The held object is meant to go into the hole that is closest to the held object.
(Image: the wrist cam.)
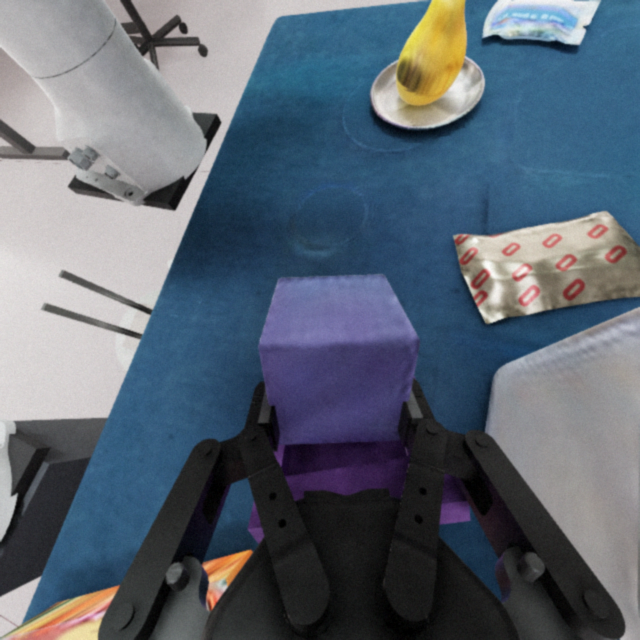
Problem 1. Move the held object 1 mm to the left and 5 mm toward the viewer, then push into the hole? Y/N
No. Tilt the held object's back end 13° to the left and 8° away from the viewer, pivoting on its leading end. Then make that move, and guide it straight in.
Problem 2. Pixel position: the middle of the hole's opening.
(339, 414)
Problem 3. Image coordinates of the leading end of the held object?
(334, 394)
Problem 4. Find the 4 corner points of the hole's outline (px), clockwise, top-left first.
(294, 387), (383, 369), (408, 457), (279, 477)
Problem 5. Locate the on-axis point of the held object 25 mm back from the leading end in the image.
(334, 366)
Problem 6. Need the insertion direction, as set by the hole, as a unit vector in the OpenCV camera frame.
[0.28, 0.86, 0.43]
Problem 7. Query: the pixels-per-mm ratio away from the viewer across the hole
1.1
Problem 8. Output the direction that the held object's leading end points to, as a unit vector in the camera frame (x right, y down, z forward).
[0.03, 0.85, 0.53]
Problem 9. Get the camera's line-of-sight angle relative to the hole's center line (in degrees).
45
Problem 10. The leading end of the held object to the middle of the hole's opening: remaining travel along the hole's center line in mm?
14 mm
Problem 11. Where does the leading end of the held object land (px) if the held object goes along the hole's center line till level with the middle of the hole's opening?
(339, 409)
